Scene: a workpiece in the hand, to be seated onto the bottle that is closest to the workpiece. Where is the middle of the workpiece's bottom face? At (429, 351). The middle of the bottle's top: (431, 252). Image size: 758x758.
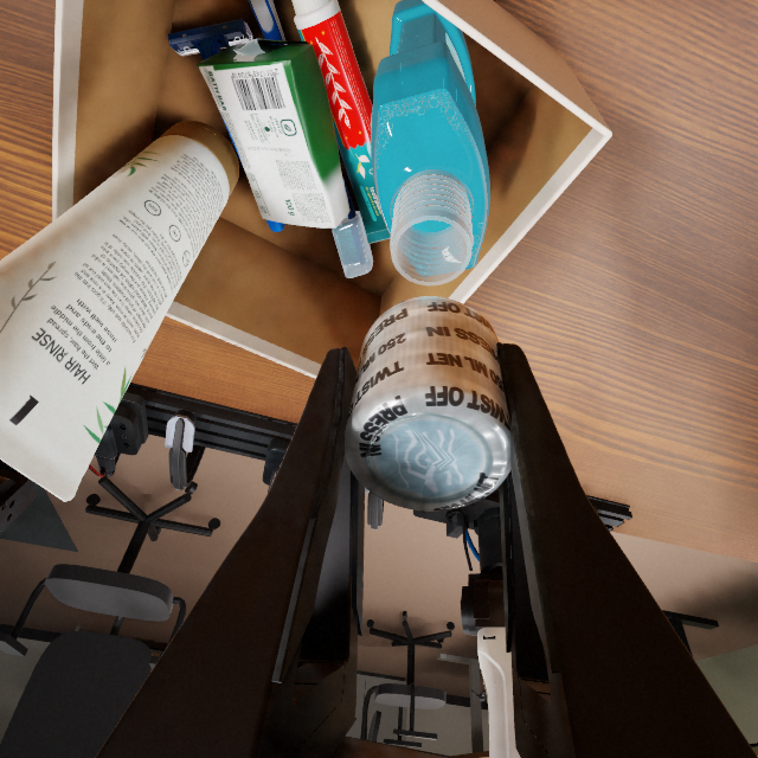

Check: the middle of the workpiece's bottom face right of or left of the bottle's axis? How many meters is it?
Right, 0.0001 m
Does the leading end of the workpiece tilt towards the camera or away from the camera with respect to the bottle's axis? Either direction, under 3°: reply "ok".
Away
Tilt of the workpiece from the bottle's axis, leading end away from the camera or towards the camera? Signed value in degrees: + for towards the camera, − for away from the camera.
-11.4
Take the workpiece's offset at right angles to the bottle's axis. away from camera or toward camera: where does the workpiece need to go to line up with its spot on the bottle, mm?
toward camera, 3.2 mm
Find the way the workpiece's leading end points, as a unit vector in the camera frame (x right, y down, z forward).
[0.10, -0.59, 0.80]
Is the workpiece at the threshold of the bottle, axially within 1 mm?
No
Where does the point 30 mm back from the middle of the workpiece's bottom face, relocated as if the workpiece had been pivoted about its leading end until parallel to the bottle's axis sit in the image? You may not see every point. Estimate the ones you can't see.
(428, 456)
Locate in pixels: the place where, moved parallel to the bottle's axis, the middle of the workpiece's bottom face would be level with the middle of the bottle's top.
(431, 262)
